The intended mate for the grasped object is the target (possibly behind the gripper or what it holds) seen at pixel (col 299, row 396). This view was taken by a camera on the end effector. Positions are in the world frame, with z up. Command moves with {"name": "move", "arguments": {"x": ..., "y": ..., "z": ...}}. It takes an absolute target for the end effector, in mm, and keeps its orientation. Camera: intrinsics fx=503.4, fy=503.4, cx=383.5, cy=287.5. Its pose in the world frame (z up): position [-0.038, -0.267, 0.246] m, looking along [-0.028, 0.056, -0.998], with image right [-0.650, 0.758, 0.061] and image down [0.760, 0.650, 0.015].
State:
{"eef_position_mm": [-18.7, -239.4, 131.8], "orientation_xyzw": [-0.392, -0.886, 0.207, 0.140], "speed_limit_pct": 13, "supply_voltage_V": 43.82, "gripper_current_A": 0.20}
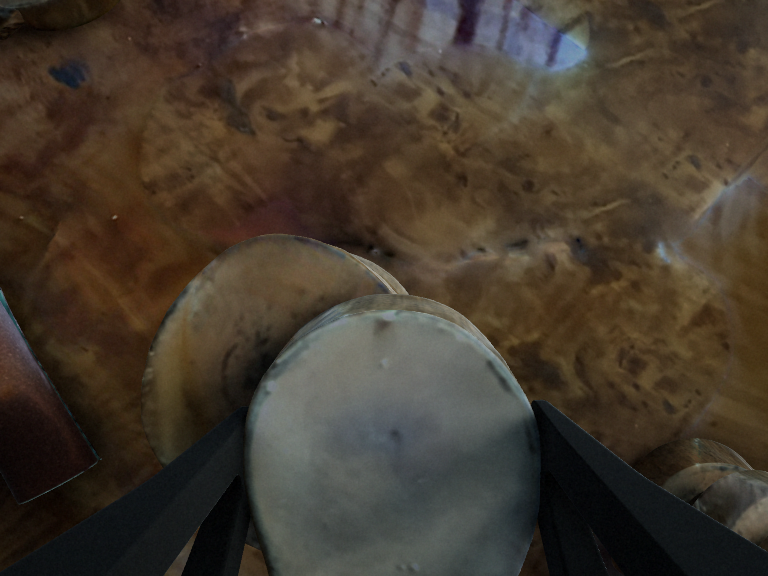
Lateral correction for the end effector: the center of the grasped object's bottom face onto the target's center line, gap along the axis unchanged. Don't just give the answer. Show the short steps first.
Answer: Now at [-18.7, -239.4, 131.8]
Move by [4.2, -23.7, 0.0]
x: -18.7 + 4.2 = -14.5
y: -239.4 - 23.7 = -263.1
z: 131.8 + 0.0 = 131.8
Answer: {"name": "move", "arguments": {"x": -14.5, "y": -263.1, "z": 131.8}}
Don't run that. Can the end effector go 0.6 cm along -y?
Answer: {"name": "move", "arguments": {"x": -18.7, "y": -245.4, "z": 131.8}}
